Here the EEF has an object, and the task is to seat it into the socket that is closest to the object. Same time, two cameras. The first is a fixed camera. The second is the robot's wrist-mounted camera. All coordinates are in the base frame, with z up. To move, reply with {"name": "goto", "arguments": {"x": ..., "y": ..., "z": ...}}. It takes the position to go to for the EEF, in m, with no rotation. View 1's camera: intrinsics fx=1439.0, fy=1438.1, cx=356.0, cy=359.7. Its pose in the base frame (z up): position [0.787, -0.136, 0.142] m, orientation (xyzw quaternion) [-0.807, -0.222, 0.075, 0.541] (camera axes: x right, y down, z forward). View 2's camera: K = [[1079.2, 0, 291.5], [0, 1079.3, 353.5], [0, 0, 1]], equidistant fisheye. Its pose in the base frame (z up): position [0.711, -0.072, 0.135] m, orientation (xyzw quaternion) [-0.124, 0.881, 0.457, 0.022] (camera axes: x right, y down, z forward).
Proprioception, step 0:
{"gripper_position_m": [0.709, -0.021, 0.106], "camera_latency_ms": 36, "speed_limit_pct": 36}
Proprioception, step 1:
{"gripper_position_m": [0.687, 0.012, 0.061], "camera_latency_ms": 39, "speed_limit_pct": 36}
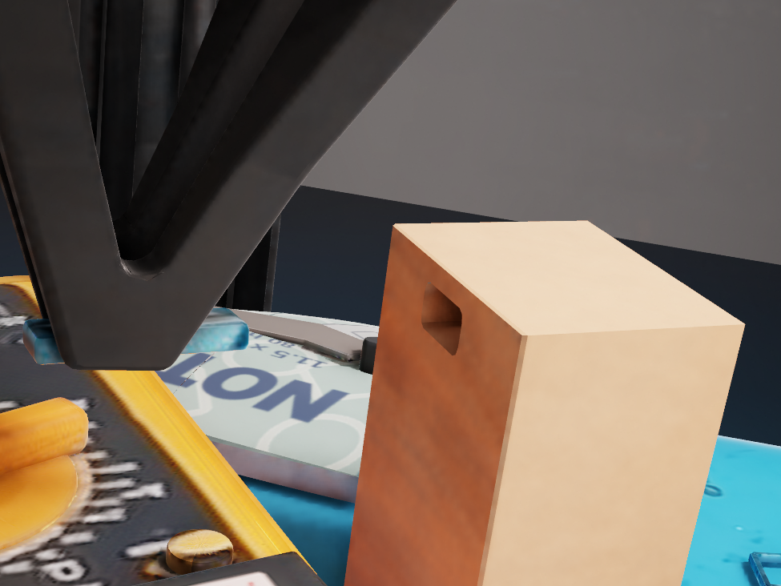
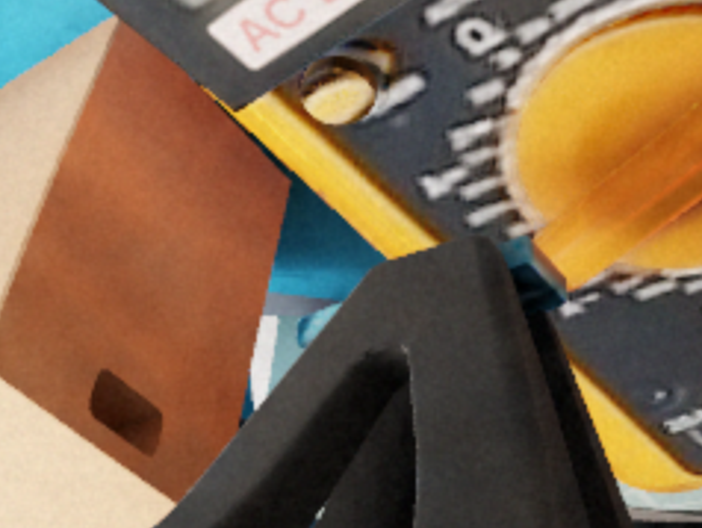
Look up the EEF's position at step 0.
[0.709, -0.021, 0.106]
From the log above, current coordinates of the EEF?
[0.687, 0.012, 0.061]
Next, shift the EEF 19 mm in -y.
{"name": "goto", "arguments": {"x": 0.687, "y": -0.007, "z": 0.061}}
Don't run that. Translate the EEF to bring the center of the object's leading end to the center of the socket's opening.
{"name": "goto", "arguments": {"x": 0.707, "y": 0.036, "z": 0.061}}
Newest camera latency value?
39 ms
